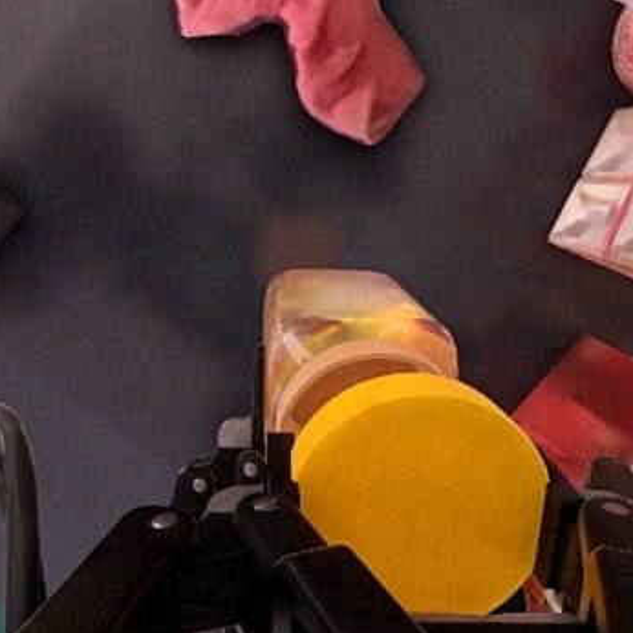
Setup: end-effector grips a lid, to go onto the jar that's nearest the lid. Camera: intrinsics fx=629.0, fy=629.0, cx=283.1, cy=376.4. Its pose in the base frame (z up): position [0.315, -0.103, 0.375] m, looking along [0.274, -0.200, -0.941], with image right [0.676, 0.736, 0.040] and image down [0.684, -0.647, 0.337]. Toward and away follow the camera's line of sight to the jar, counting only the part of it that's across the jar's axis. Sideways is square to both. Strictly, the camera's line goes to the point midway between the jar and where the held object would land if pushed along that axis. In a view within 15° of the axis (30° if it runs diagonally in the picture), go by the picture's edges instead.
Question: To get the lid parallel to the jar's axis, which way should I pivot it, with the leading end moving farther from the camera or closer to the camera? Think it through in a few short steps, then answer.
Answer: Leading end at (405, 490)
10 mm back along its center line: (413, 510)
If it were straight, that would be at (414, 512)
The difference has a component of 2.7 px closer to the camera
At about 3.79 px/mm, that's 2.7 / 3.79 = 0.7 mm
Its tail end leans asin(0.7 / 10) = 4° that way, so its leading end points farther from the camera
So: closer
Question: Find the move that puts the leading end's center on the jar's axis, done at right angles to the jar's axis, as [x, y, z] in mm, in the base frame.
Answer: [-2.1, -2.3, 0.0]
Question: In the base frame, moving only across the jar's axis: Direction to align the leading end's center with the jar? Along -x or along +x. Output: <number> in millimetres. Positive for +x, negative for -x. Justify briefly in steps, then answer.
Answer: Move right ≈ -2.9 mm, along [0.33, 0.94, 0.00]
Move farther from the camera ≈ -1.2 mm, along [0.94, -0.33, 0.00]
x: -2.9 × 0.33 + -1.2 × 0.94 = -2.1 mm
So: -2.1
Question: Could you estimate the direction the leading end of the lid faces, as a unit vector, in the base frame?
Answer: [0.07, -0.02, -1.00]
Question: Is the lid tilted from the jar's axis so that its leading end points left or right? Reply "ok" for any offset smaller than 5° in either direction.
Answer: ok
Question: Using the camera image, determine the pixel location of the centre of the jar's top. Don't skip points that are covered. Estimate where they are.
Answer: (373, 445)
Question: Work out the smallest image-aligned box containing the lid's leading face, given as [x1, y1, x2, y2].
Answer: [283, 372, 526, 596]
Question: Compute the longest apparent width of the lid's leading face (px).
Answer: 245 px
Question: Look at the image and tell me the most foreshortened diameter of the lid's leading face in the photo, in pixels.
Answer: 219 px
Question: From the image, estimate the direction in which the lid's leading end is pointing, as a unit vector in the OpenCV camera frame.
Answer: [-0.01, -0.28, 0.96]
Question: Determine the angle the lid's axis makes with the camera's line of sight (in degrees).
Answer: 28°
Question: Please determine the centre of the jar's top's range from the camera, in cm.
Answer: 17.8 cm
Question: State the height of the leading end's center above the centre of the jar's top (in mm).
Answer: 25.1 mm
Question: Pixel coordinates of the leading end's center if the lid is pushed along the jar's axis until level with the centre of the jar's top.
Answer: (385, 444)
